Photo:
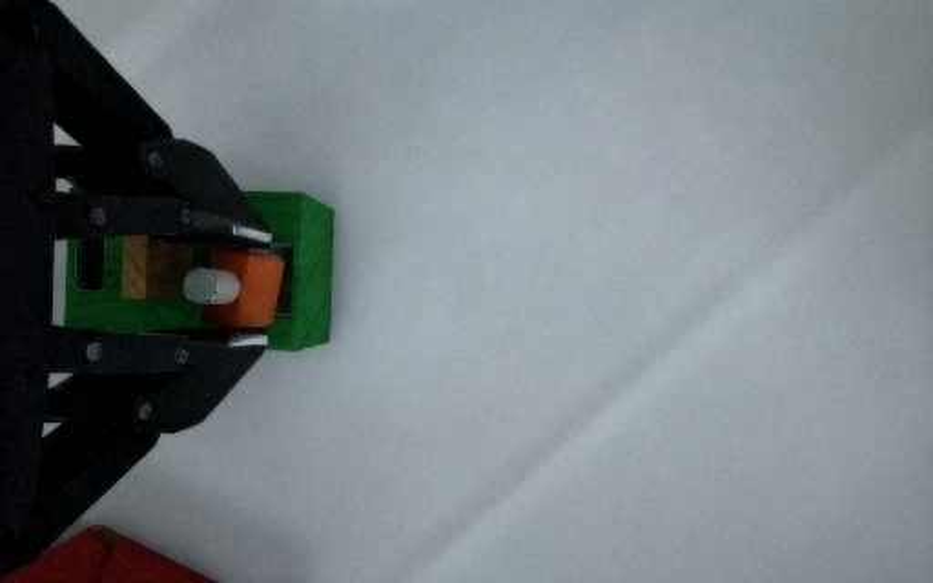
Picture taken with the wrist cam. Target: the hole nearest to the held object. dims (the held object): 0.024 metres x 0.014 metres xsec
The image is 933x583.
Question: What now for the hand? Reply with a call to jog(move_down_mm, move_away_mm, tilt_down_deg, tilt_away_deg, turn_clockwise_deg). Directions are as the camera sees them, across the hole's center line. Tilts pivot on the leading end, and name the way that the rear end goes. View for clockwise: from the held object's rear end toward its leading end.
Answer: jog(-3.5, -0.2, 0, 0, -10)

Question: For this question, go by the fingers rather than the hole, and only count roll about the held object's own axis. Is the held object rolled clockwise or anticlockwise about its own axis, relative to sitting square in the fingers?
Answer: clockwise

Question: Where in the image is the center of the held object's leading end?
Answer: (261, 288)

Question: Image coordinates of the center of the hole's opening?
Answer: (268, 279)

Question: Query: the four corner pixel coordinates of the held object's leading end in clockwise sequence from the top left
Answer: (250, 252), (286, 259), (272, 325), (237, 317)

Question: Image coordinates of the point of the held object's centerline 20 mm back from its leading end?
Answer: (231, 287)

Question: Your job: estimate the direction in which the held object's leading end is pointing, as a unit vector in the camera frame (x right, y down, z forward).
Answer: [0.06, 0.01, 1.00]

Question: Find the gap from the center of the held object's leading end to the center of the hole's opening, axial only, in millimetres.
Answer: 4

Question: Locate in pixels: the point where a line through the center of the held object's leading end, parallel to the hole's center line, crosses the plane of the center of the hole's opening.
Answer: (267, 288)
